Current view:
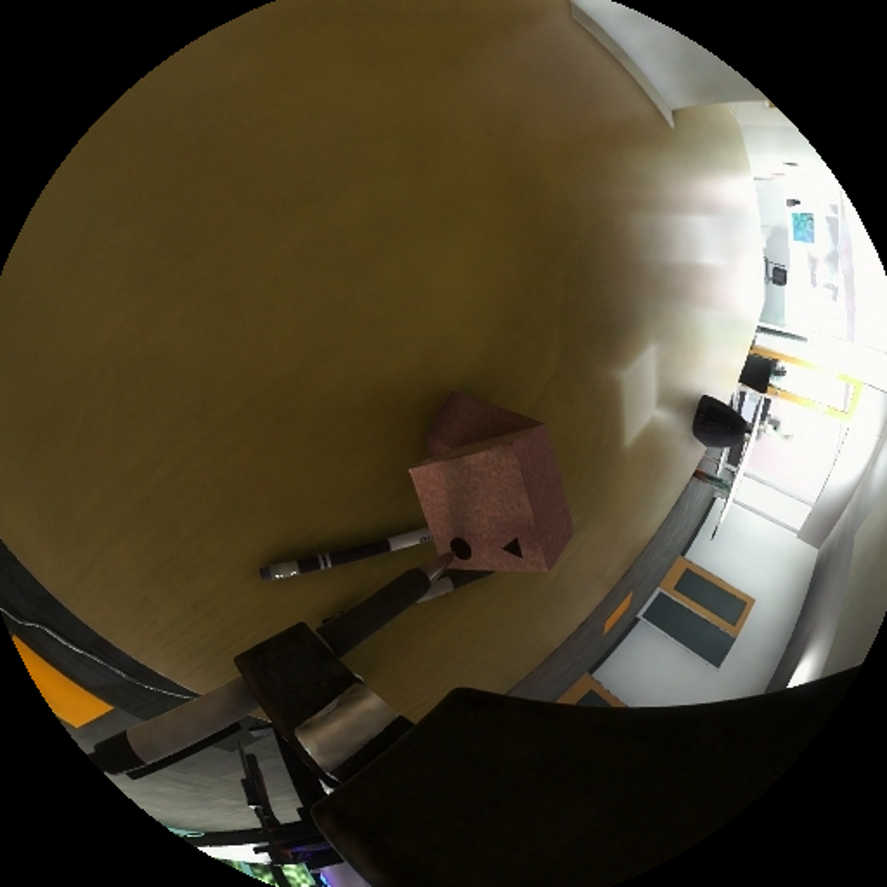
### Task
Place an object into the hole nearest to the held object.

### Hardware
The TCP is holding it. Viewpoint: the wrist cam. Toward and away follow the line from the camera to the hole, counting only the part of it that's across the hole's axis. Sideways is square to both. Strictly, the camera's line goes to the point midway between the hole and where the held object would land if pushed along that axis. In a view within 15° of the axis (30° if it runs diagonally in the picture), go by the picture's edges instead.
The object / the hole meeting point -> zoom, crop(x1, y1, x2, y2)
crop(390, 450, 570, 630)
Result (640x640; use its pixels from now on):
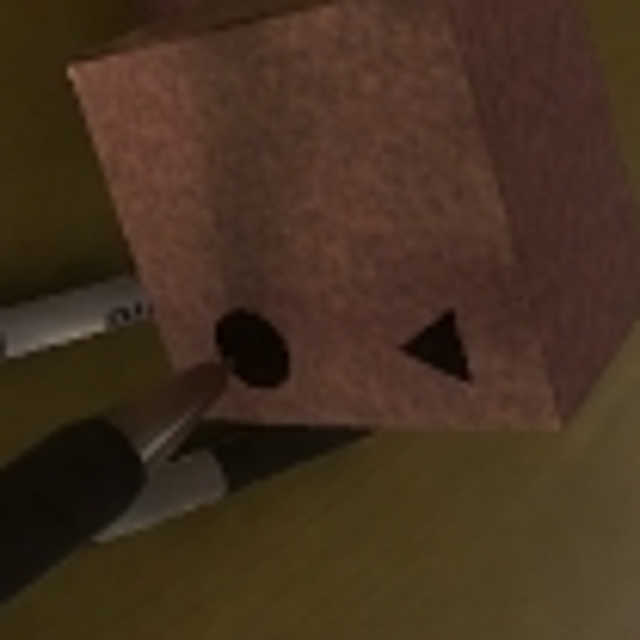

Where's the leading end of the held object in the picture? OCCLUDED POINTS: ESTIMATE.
[231, 361]

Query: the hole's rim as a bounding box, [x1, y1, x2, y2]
[215, 309, 290, 389]

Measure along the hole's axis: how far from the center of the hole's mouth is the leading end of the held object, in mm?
1.6 mm

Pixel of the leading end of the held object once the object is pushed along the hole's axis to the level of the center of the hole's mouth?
[240, 354]

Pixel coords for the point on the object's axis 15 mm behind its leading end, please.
[135, 437]

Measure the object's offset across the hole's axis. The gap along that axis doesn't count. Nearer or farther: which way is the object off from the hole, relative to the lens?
Farther

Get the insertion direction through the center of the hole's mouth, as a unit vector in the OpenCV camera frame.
[0.61, -0.24, 0.75]

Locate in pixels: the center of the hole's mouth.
[252, 350]
